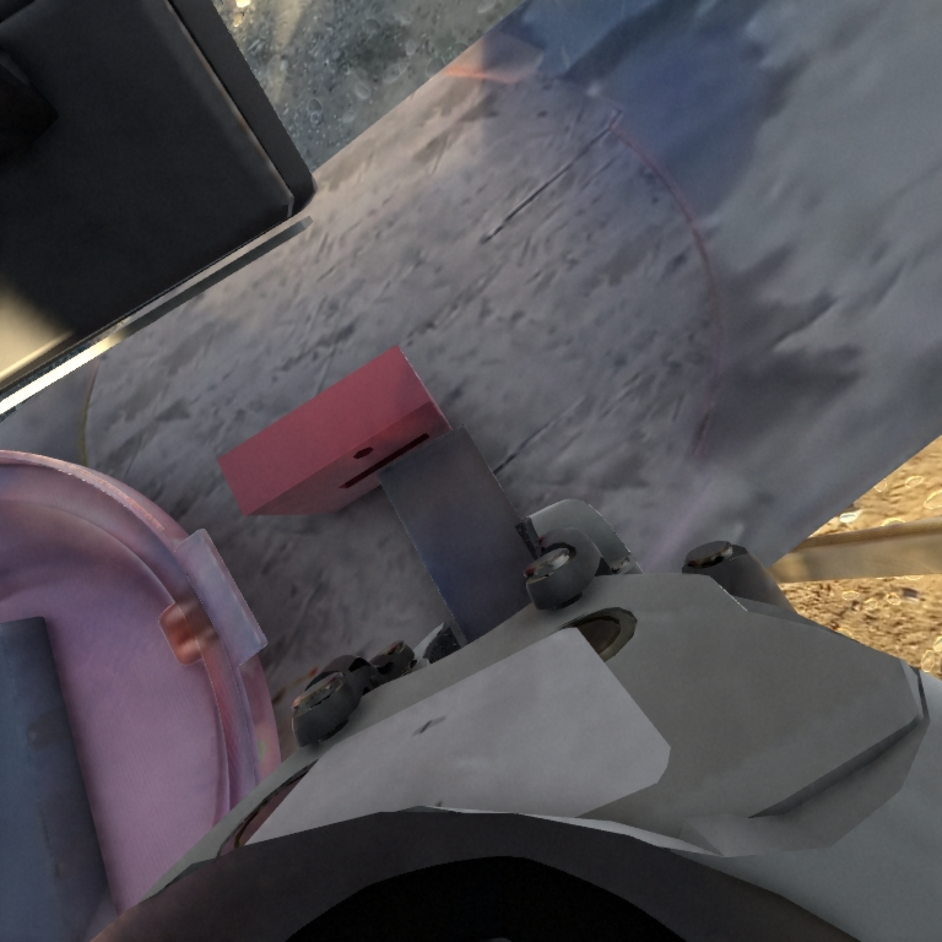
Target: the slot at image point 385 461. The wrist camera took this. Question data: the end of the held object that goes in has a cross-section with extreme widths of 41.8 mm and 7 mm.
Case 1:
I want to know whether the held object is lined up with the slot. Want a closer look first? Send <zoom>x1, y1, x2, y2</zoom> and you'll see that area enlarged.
<zoom>260, 280, 580, 600</zoom>
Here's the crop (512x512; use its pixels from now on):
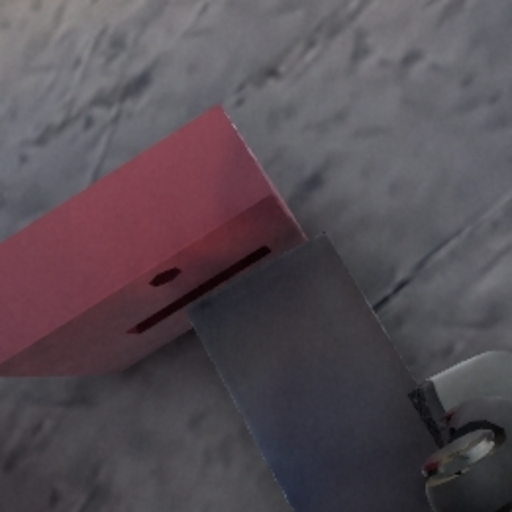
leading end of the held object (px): [255, 269]
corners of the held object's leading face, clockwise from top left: [182, 307], [322, 226], [324, 233], [191, 311]
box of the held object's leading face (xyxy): [182, 226, 324, 311]
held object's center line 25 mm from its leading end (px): [302, 352]
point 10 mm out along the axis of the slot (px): [218, 323]
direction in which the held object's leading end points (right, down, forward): [-0.50, -0.85, 0.14]
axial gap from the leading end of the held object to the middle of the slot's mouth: 3 mm
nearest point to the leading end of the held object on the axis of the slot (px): [205, 301]
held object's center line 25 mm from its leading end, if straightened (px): [303, 351]
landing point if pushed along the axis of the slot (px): [249, 259]
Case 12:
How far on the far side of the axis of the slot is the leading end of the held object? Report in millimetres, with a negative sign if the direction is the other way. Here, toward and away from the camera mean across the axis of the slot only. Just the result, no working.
-3
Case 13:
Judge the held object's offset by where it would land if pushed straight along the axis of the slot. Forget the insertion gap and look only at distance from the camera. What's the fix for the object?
Move it away from the camera.
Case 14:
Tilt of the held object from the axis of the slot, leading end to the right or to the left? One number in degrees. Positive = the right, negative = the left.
1
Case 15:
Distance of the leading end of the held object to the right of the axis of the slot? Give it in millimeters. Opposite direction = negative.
15
